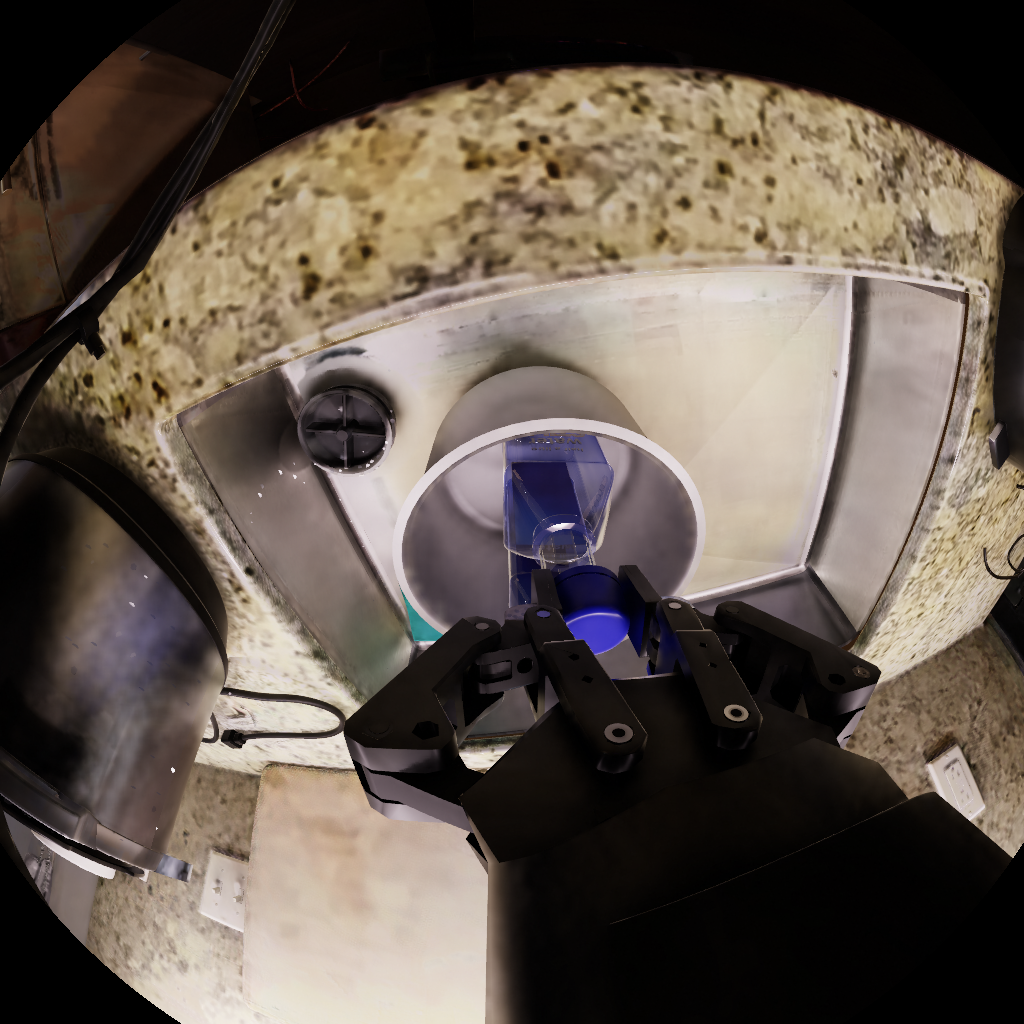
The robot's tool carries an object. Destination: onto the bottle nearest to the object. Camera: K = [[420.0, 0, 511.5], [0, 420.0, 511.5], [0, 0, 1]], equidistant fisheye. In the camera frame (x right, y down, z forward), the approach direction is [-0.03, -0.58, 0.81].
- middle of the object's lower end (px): (583, 593)
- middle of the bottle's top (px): (570, 578)
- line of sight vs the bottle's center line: 45°
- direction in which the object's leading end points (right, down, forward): [-0.03, -0.56, 0.83]
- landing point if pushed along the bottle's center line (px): (577, 565)
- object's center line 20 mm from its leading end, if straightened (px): (591, 630)
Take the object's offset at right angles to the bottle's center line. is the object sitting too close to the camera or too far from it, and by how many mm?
too close to the camera, 7 mm
